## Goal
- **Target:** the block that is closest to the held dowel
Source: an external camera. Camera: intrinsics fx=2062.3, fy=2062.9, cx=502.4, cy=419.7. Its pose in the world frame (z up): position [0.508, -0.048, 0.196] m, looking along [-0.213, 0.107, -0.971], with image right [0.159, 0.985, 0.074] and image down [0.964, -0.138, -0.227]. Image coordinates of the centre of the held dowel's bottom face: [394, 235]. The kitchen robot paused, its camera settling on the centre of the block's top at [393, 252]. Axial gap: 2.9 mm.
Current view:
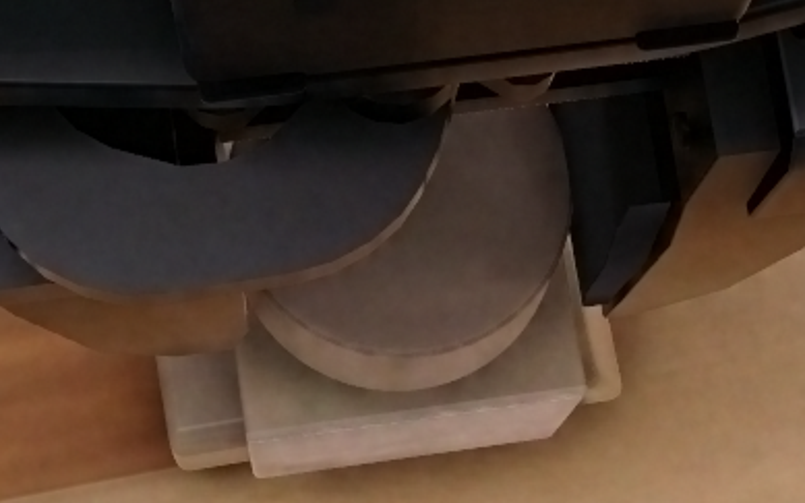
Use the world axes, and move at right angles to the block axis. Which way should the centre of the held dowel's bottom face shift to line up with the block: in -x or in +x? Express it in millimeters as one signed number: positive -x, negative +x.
-1
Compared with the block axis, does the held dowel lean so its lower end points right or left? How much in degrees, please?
left, 1°
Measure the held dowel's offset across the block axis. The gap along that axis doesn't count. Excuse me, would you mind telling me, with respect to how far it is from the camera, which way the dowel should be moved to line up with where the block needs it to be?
Nearer the camera
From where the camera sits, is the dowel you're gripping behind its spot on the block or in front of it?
Behind
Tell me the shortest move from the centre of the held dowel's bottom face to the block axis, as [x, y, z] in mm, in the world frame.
[0.6, -0.1, 0.0]
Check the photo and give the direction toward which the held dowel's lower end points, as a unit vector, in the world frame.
[-0.06, 0.00, -1.00]
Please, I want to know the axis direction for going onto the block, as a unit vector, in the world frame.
[0.00, 0.00, -1.00]
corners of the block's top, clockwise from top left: [199, 112], [534, 71], [590, 396], [244, 444]
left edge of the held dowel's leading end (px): [233, 221]
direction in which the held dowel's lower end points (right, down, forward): [-0.09, 0.17, 0.98]
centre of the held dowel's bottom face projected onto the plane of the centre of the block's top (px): [393, 246]
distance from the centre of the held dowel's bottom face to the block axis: 1 mm
